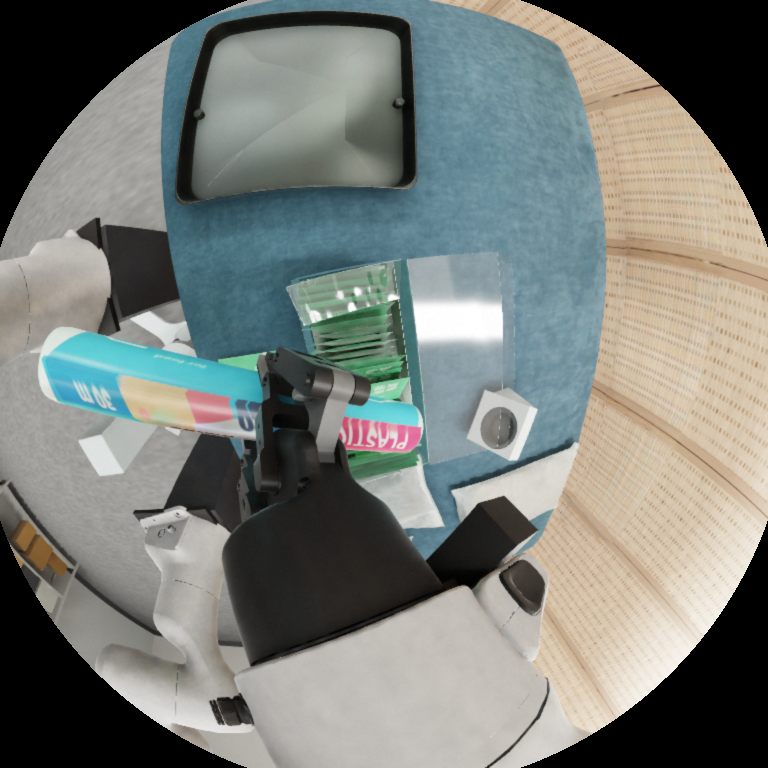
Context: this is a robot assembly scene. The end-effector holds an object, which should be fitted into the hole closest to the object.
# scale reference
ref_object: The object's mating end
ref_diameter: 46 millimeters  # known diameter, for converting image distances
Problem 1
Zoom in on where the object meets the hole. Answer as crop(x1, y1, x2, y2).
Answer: crop(290, 320, 580, 610)
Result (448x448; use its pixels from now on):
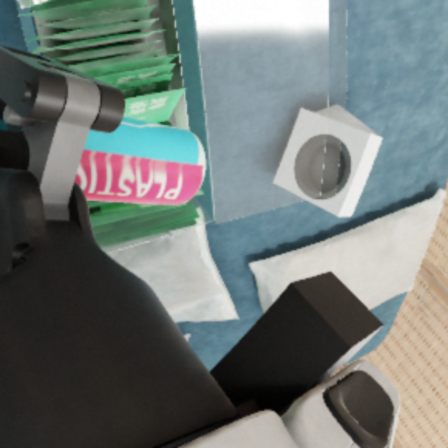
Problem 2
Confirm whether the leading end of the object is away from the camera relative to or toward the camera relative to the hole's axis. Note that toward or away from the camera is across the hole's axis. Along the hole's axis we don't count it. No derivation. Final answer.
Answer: Toward
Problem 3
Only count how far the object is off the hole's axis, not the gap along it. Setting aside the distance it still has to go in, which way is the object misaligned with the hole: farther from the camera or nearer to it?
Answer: Nearer
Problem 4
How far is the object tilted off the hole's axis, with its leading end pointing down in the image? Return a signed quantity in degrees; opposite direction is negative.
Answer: -1
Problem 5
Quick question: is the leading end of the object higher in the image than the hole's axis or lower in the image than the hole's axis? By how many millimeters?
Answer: 16.3 mm lower
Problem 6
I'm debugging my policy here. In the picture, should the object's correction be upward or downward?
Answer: Upward
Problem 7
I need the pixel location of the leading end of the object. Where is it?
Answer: (179, 167)
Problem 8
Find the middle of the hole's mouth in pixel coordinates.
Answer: (321, 166)
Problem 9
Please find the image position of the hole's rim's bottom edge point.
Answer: (317, 193)
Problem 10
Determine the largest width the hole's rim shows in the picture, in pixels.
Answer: 54
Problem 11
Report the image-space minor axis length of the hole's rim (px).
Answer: 46
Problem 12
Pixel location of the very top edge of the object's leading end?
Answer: (185, 130)
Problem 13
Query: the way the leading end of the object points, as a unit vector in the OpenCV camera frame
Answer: [0.77, 0.19, 0.61]
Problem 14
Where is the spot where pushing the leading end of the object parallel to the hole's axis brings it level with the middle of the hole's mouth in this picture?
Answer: (324, 184)
